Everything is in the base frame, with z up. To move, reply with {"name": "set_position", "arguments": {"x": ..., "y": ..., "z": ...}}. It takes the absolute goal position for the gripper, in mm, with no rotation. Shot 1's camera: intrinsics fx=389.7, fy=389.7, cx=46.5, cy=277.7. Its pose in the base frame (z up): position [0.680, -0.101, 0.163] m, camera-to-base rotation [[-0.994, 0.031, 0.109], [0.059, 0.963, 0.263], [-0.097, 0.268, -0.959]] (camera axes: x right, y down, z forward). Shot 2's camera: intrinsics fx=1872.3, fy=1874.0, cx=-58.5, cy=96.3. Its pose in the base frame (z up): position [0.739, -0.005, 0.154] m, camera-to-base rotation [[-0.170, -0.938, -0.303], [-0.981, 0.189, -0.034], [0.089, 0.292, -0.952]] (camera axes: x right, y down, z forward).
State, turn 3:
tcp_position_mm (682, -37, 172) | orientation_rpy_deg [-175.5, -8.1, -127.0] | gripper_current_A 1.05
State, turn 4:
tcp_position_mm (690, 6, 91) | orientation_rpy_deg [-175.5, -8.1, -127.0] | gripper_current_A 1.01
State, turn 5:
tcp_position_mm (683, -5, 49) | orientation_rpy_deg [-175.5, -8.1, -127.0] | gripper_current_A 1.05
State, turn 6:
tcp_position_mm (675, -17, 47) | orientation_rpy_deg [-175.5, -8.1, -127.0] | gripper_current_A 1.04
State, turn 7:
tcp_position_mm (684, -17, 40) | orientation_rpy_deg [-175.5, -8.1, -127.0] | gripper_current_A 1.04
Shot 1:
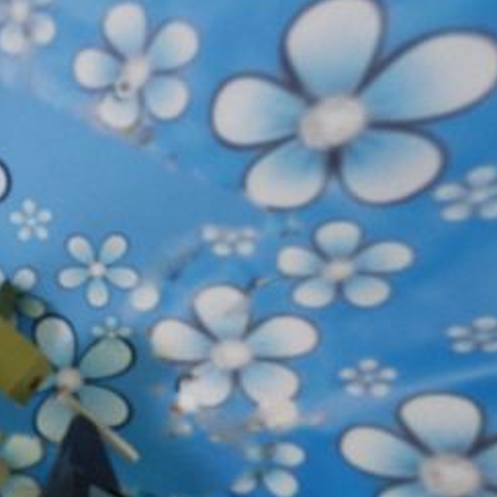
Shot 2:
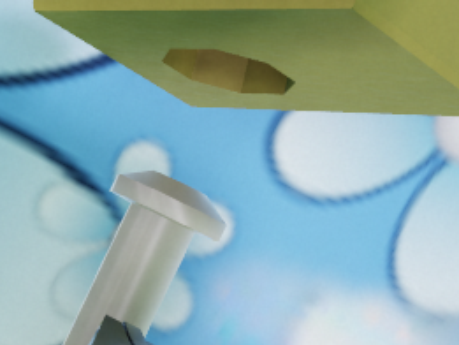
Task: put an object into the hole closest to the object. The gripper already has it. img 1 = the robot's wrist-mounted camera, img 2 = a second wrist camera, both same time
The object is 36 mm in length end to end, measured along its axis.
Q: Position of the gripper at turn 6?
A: (675, -17, 47)
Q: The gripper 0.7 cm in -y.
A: {"name": "set_position", "arguments": {"x": 684, "y": -24, "z": 40}}
